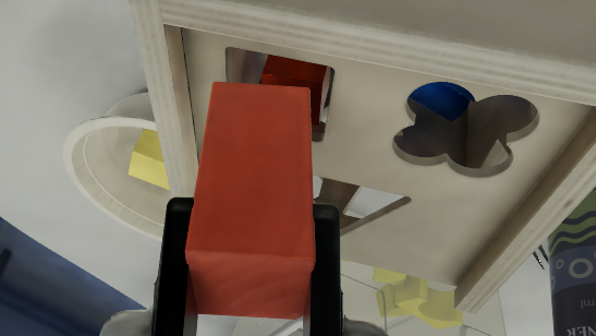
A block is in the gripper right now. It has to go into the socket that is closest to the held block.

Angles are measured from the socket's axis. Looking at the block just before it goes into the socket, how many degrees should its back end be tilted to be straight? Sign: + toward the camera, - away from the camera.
-7.8°

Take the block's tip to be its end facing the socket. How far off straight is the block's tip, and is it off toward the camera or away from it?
7.8°, away from the camera

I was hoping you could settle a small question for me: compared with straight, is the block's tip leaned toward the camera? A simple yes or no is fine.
No

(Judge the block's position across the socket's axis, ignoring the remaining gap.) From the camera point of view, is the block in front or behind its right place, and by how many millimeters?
In front, 2 mm

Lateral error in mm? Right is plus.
-3 mm

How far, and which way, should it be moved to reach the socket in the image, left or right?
3 mm right

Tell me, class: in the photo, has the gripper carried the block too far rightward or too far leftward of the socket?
It has carried it too far leftward.

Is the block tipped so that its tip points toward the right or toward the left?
Its tip points toward the left.
